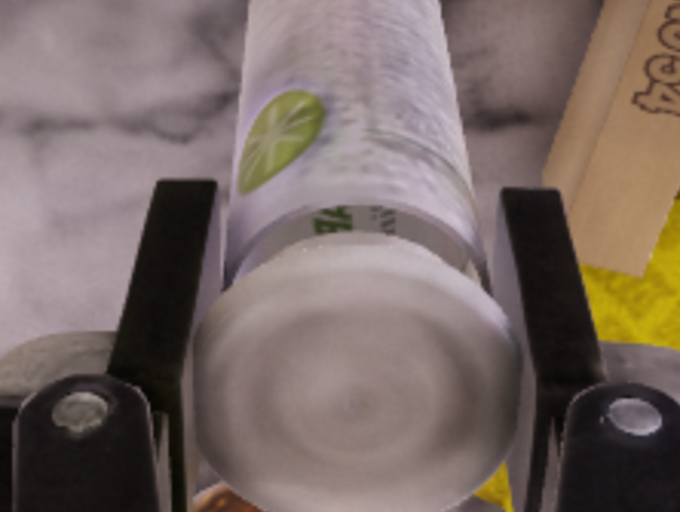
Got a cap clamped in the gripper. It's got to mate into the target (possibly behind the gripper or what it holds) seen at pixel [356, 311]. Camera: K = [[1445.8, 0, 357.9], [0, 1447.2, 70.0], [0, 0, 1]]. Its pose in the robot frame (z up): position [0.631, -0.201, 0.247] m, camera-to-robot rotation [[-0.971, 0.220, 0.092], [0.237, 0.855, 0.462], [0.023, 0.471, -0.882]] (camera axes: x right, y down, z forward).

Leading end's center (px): [354, 338]
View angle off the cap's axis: 37 degrees
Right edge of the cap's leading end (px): [482, 335]
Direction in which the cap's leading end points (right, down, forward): [0.00, -0.45, 0.89]
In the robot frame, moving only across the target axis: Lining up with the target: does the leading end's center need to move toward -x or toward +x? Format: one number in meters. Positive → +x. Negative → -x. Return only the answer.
-0.0006
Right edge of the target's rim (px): [484, 307]
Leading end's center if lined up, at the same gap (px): [356, 327]
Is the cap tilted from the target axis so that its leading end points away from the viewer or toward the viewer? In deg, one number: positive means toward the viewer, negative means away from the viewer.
-2
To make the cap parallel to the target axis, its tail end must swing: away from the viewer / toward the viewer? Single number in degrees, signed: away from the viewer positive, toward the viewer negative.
2
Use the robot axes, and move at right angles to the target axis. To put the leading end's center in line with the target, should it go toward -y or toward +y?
-y
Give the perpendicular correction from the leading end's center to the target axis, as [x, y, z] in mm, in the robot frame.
[-0.6, -1.5, 0.0]
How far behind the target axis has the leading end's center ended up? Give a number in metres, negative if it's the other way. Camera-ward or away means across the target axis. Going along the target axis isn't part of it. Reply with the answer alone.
0.0015
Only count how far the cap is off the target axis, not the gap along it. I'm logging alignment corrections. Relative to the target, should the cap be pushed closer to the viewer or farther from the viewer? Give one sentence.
It should be pushed closer to the viewer.
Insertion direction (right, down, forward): [-0.02, -0.47, 0.88]
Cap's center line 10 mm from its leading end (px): [355, 399]
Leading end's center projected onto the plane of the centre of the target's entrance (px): [354, 323]
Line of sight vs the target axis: 38 degrees
